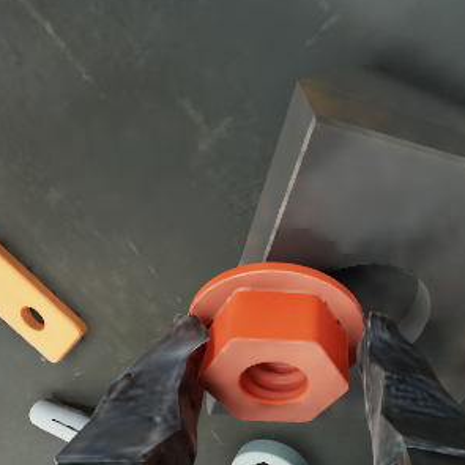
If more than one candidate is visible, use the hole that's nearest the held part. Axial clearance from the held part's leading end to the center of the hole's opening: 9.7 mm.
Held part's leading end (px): [277, 329]
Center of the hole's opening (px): [353, 327]
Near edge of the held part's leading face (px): [251, 261]
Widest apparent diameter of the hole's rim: 162 px
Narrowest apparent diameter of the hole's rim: 105 px
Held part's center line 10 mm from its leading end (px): [275, 369]
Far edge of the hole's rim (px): [363, 372]
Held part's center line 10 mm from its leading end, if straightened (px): [286, 368]
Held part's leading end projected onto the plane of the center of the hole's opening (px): [270, 295]
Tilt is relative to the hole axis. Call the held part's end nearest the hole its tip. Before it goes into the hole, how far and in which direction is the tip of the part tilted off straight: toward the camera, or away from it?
3° away from the camera
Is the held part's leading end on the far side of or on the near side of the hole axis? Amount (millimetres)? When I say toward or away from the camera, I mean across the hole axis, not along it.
Near side, 17.5 mm
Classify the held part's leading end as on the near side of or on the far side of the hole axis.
Near side
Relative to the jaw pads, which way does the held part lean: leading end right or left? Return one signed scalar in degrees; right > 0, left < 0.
1
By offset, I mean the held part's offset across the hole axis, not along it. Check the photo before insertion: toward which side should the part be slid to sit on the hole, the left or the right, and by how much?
The right, 15.7 mm
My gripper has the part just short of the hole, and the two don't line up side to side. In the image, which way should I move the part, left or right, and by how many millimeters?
Right, 15.7 mm
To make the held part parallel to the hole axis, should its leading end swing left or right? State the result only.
Left
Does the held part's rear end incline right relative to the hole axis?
No
